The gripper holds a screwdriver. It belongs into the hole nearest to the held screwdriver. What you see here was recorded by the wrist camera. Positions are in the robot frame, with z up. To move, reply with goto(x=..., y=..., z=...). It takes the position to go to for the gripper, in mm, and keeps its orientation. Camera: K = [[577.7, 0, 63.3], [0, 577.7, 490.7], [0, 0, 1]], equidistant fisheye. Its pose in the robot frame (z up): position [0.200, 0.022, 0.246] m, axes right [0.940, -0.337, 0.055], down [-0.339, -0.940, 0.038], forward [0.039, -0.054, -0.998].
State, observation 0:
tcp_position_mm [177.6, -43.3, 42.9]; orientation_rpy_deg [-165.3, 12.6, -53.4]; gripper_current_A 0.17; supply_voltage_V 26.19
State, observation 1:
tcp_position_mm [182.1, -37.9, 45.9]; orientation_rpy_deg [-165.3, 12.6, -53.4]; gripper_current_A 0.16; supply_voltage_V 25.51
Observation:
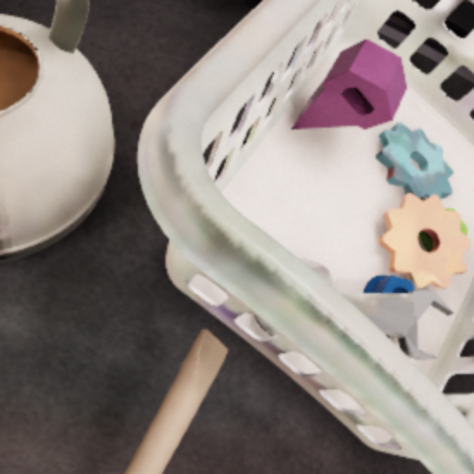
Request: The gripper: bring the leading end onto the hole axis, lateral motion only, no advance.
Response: goto(x=184.2, y=-40.5, z=50.2)
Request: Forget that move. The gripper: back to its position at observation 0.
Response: goto(x=177.6, y=-43.3, z=42.9)
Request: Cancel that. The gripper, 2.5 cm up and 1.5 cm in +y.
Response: goto(x=182.1, y=-22.9, z=70.9)
